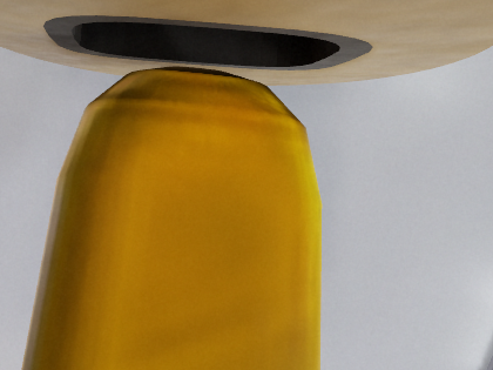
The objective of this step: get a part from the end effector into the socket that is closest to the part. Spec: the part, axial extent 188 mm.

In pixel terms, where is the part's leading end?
x=197, y=75
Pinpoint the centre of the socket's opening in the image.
x=199, y=47
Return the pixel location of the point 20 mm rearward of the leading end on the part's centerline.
x=182, y=243
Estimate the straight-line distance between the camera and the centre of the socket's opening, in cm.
5.4 cm
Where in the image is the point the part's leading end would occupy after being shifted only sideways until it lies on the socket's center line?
x=197, y=75
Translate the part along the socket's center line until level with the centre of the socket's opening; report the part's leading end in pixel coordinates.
x=199, y=48
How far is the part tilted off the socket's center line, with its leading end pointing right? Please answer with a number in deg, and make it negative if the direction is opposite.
0
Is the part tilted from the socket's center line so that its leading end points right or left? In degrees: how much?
0°
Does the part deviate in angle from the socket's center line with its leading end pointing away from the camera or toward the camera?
away
